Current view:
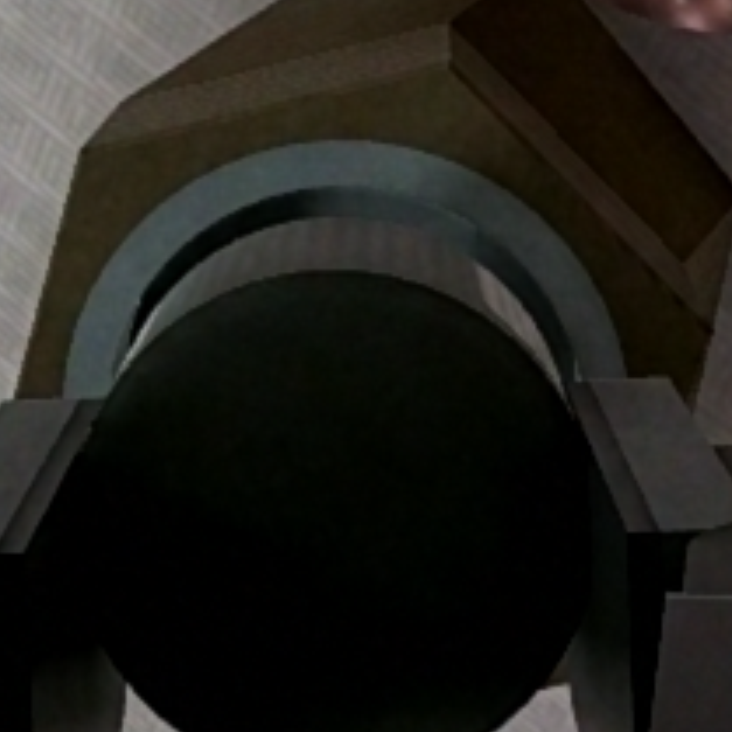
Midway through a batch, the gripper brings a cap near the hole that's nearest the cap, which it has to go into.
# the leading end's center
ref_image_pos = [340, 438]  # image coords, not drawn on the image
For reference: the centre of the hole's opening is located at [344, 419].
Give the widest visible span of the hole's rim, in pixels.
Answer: 477 px

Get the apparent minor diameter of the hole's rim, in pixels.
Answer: 456 px

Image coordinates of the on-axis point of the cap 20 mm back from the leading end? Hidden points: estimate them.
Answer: [334, 520]

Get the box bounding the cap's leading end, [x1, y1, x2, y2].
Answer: [114, 215, 566, 658]

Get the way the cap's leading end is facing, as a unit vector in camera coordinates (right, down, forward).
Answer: [0.03, -0.10, 0.99]

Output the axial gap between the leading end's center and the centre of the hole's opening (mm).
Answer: 15.2 mm

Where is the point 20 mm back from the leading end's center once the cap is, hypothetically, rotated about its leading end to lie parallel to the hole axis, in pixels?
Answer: [325, 542]

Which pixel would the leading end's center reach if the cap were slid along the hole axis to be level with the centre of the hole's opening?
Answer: [348, 375]

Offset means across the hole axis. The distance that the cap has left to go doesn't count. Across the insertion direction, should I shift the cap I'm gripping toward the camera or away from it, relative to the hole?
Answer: I should shift it away from the camera.

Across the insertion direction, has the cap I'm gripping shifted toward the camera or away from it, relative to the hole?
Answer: It has shifted toward the camera.

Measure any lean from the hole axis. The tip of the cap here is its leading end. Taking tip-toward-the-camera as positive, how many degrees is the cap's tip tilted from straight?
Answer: -4.1 degrees
